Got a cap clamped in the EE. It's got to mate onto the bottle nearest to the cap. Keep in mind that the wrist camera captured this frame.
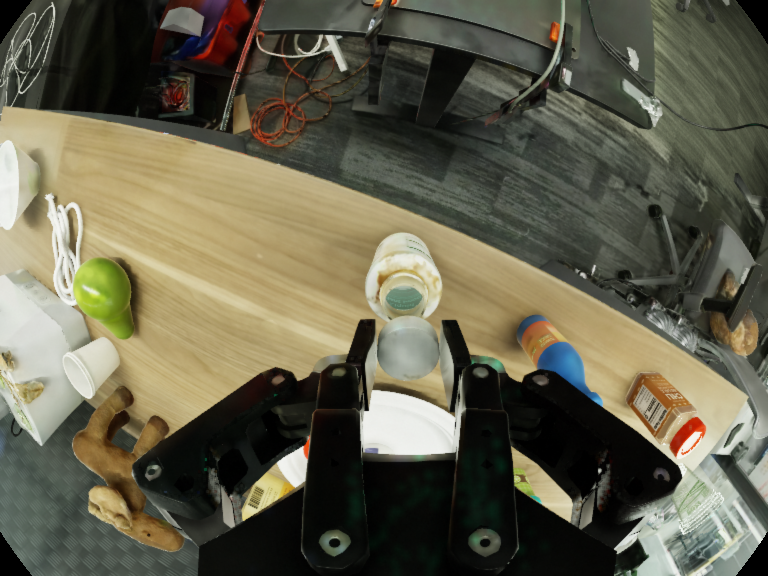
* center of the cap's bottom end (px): (407, 342)
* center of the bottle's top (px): (404, 304)
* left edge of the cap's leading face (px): (377, 343)
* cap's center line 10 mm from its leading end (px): (408, 354)
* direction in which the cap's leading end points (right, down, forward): [0.05, -0.32, 0.94]
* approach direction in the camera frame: [0.05, -0.32, 0.94]
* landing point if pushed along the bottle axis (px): (407, 327)
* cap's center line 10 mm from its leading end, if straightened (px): (408, 354)
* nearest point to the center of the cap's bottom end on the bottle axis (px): (404, 318)

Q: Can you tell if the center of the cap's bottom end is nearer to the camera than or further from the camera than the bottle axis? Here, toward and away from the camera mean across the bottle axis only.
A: further

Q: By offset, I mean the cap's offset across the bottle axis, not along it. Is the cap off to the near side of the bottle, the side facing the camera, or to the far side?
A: far

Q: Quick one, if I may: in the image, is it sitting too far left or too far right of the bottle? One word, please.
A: right

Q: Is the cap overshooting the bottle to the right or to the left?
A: right

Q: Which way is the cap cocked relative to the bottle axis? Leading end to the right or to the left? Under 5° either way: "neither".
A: neither

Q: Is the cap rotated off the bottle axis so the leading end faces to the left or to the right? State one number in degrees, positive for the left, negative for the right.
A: 0
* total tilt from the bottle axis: 0°
